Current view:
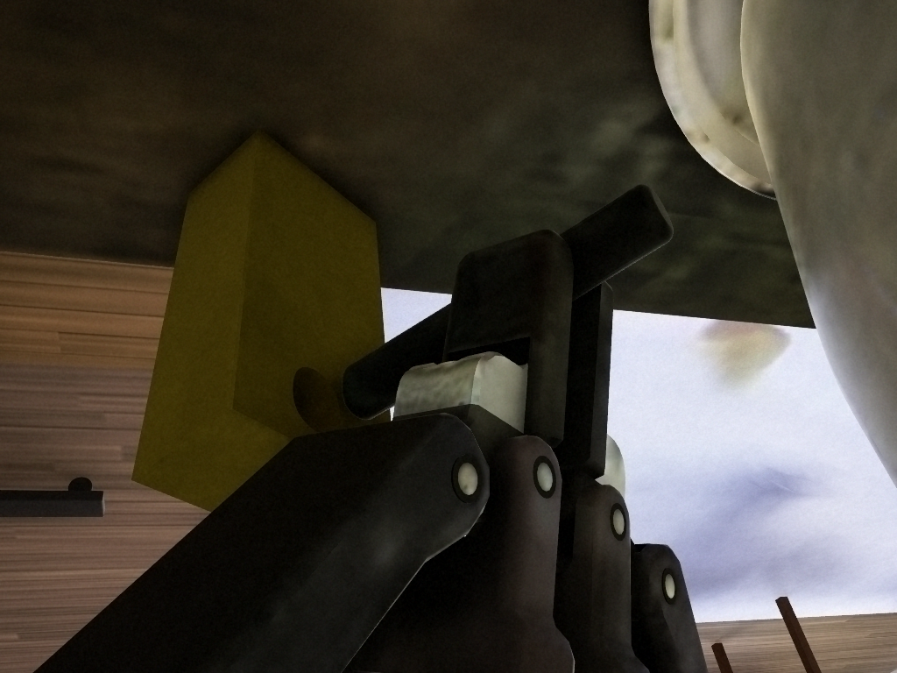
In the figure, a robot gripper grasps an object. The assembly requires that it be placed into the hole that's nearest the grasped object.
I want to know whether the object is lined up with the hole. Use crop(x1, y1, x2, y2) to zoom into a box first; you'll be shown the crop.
crop(250, 320, 480, 550)
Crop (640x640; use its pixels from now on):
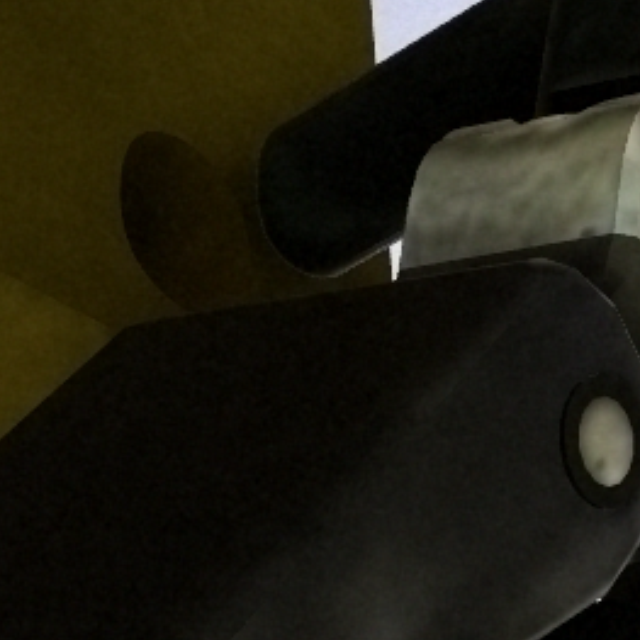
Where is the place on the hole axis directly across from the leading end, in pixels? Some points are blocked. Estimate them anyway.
[224, 198]
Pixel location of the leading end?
[290, 210]
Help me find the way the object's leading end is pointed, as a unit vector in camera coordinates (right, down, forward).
[-0.77, 0.47, 0.44]
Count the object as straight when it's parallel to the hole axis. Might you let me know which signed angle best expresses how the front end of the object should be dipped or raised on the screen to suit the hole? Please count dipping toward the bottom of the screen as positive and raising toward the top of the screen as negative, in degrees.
+2°
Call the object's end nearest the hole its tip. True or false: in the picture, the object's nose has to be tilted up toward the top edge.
False
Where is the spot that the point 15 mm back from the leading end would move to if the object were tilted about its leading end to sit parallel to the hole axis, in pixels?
[437, 112]
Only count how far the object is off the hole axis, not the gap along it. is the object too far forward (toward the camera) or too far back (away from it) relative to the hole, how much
too far back, 6.5 mm
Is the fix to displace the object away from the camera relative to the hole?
No
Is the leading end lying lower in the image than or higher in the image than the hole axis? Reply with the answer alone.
Lower
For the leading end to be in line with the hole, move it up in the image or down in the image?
Up
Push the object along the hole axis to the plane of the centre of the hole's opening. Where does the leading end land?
[253, 234]
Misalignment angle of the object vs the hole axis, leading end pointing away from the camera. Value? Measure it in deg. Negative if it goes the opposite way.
+2
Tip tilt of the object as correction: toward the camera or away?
As correction, the tip should be tilted 2° toward the camera.
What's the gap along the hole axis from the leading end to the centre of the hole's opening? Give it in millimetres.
3.9 mm
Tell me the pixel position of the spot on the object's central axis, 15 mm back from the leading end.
[438, 120]
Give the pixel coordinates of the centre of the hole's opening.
[187, 224]
